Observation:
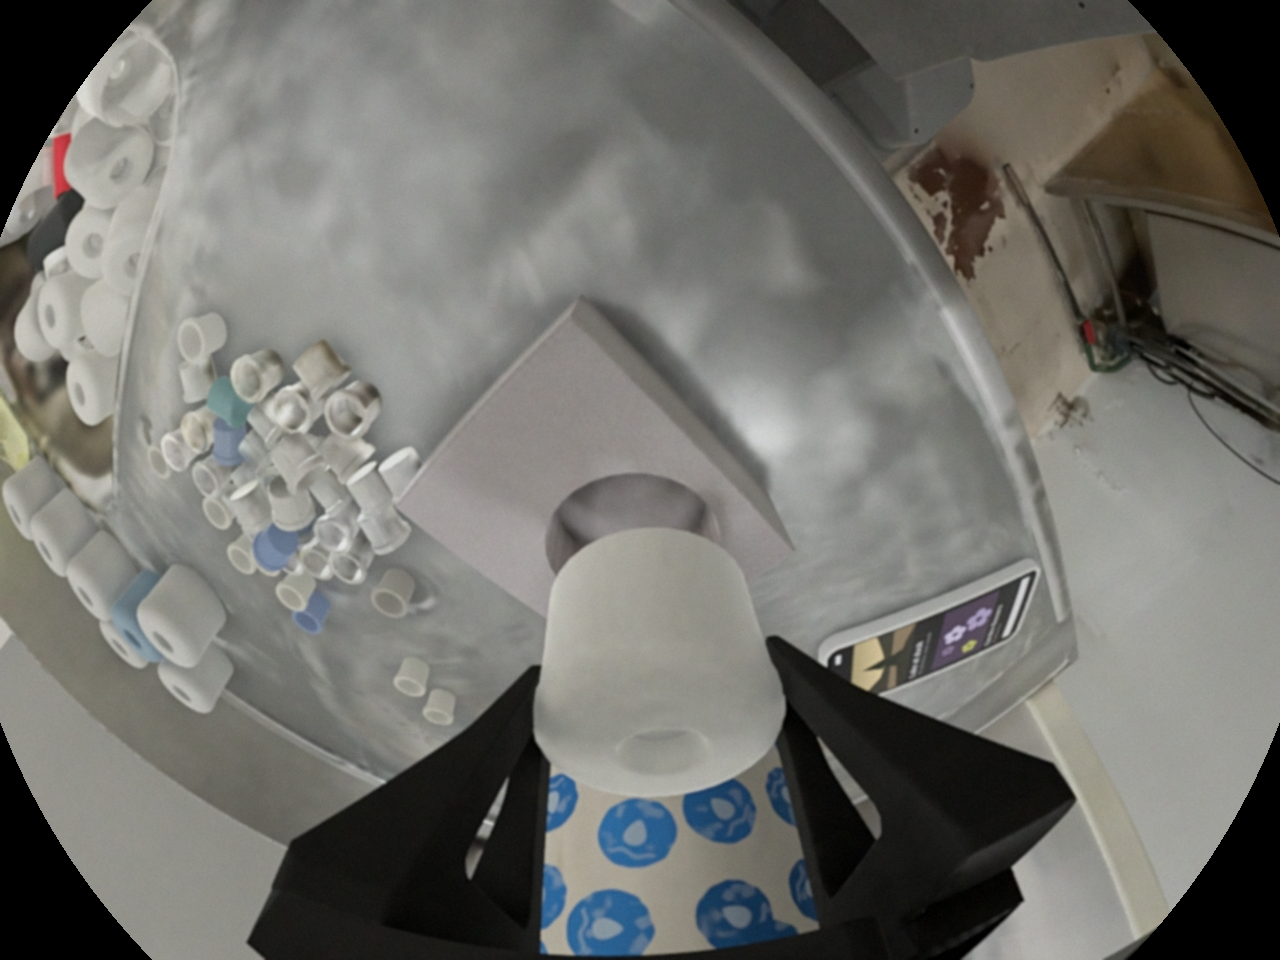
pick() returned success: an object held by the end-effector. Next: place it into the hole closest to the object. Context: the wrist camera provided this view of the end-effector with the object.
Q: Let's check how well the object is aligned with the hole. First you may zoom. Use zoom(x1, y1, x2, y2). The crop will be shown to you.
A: zoom(310, 400, 840, 930)
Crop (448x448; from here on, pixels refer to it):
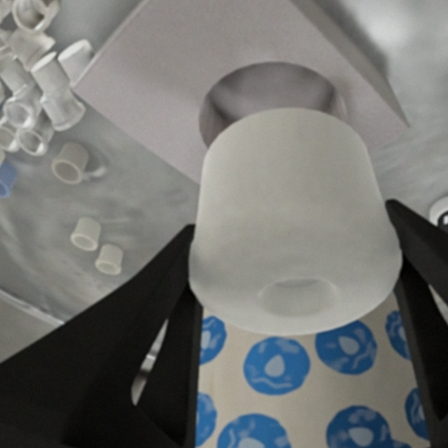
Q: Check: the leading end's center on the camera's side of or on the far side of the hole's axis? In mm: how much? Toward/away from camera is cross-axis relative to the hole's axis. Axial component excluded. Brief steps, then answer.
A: Leading end at (287, 177), hole at (272, 126)
Gap along the axis ≈ 28.7 mm
Pushed straight in, it lands at (283, 125)
Its miss has a component of 0.3 px towards the camera
Scale that way ≈ 1.95 px/mm
Offset = 0.3 / 1.95 = 0.2 mm
Answer: 0.2 mm to the camera's side
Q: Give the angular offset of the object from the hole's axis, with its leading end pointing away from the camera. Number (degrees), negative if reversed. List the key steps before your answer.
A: Leading end at (287, 177)
30 mm back along its center line: (293, 247)
If it were straight, that would be at (292, 250)
The difference has a component of 3.5 px towards the camera
At about 1.85 px/mm, that's 3.5 / 1.85 = 1.9 mm
Its tail end leans asin(1.9 / 30) = 4° that way, so its leading end points away from the camera
Answer: 4
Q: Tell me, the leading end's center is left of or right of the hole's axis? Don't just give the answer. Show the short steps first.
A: Leading end at (287, 177), hole at (272, 126)
Gap along the axis ≈ 28.7 mm
Pushed straight in, it lands at (283, 125)
Its miss has a component of 10.3 px right
Scale that way ≈ 2.52 px/mm
Offset = 10.3 / 2.52 = 4.1 mm
Answer: right
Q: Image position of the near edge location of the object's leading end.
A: (283, 107)
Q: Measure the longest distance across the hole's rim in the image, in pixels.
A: 148
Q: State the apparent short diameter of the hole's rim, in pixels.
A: 116
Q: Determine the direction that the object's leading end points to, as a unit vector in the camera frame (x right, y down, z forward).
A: [-0.04, -0.45, 0.89]
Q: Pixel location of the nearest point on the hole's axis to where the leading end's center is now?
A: (275, 178)
